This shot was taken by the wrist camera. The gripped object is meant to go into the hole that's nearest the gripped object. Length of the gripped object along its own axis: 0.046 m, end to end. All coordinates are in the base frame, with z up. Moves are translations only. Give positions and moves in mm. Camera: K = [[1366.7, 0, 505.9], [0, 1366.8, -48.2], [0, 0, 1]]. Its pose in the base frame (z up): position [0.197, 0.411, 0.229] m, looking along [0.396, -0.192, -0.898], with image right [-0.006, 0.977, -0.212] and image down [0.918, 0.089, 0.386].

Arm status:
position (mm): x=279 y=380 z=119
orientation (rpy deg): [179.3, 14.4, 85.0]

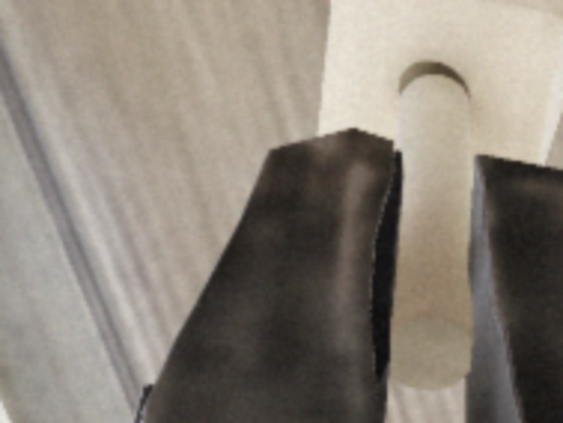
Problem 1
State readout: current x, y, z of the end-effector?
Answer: x=279 y=380 z=119
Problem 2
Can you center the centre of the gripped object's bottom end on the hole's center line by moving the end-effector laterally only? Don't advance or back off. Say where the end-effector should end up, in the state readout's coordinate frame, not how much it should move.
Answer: x=279 y=379 z=119
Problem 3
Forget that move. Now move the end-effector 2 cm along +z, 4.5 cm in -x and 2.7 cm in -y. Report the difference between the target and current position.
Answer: x=-45 y=-27 z=20
